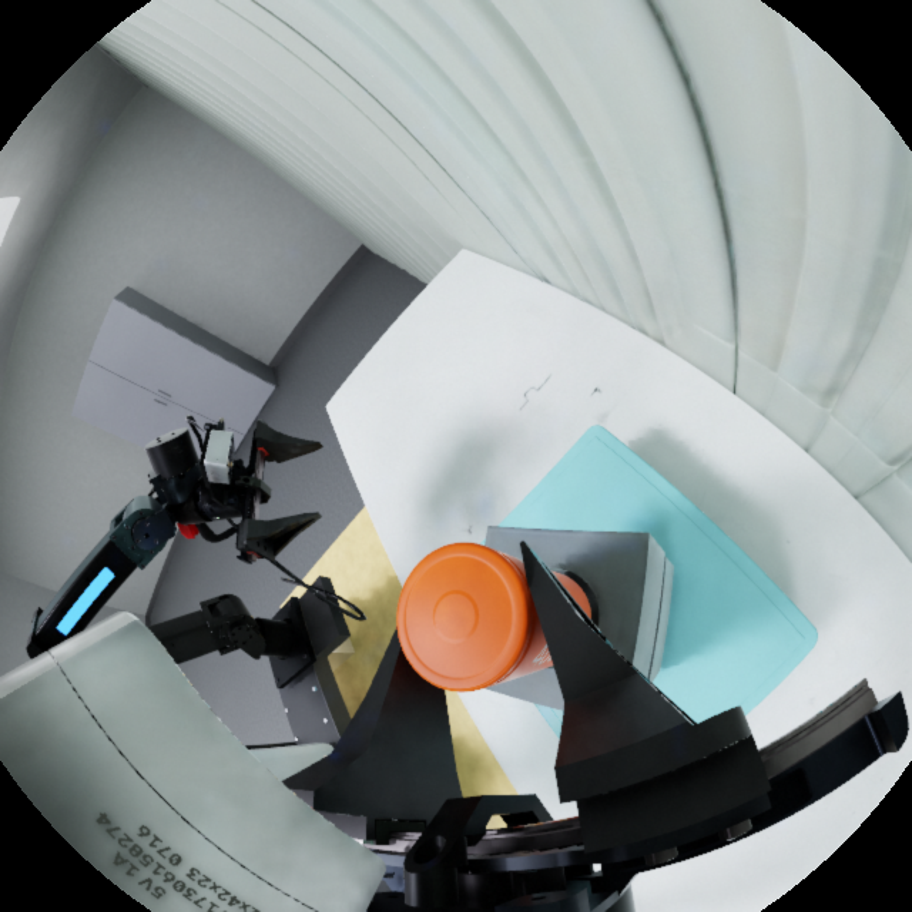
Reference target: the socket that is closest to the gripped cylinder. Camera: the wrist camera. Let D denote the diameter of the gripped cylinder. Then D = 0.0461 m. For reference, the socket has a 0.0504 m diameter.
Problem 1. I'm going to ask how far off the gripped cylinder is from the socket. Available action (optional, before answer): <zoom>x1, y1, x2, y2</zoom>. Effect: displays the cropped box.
<zoom>340, 490, 630, 780</zoom>
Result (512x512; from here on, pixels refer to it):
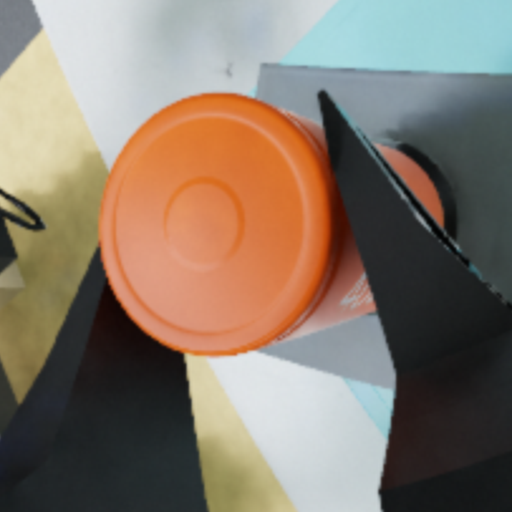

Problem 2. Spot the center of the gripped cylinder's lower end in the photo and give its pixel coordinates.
(360, 227)

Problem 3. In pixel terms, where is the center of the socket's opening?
(368, 227)

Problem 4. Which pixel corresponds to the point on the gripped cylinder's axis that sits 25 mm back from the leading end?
(326, 227)

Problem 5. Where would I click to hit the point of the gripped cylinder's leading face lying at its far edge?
(283, 231)

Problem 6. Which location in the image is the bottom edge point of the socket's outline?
(371, 316)

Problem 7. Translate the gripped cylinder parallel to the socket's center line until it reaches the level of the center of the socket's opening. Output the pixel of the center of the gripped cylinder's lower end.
(369, 227)

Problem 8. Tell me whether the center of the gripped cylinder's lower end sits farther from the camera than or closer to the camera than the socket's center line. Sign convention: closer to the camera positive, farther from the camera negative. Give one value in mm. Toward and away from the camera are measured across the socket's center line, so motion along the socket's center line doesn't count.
+0.2

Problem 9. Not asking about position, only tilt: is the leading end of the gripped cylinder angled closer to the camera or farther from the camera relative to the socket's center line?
Farther

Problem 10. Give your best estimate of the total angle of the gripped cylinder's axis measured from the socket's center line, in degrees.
3.9
